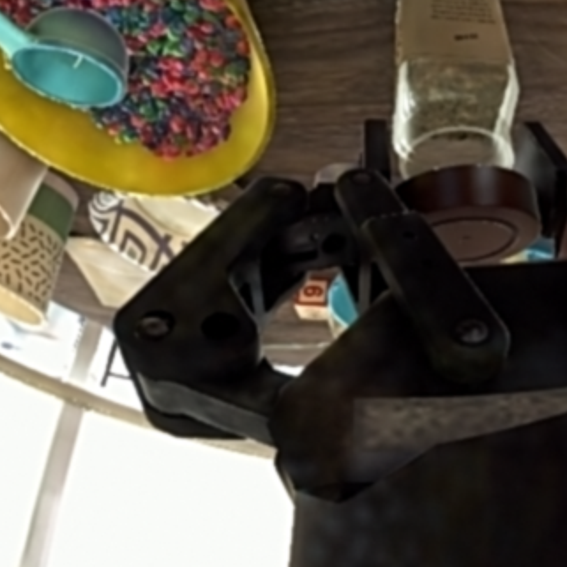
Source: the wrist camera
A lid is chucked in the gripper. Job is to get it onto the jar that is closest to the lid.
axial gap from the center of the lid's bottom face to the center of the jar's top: 22.6 mm
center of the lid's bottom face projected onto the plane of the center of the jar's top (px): [456, 145]
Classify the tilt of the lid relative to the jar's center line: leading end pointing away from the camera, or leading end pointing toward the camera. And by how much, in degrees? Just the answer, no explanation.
toward, 6 degrees
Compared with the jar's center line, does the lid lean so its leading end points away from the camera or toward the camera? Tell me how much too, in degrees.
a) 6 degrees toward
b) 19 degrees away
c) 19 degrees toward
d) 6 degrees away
a
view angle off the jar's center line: 52 degrees
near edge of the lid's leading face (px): [458, 164]
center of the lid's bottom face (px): [460, 203]
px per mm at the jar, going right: 3.0
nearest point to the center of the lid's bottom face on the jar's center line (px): [460, 222]
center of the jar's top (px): [456, 165]
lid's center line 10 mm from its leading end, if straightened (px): [461, 232]
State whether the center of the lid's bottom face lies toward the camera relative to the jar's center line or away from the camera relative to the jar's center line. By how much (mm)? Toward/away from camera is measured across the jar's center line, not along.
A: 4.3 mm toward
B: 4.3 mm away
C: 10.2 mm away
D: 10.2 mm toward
D
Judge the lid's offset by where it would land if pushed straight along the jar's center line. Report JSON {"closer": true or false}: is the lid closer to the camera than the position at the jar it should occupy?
{"closer": true}
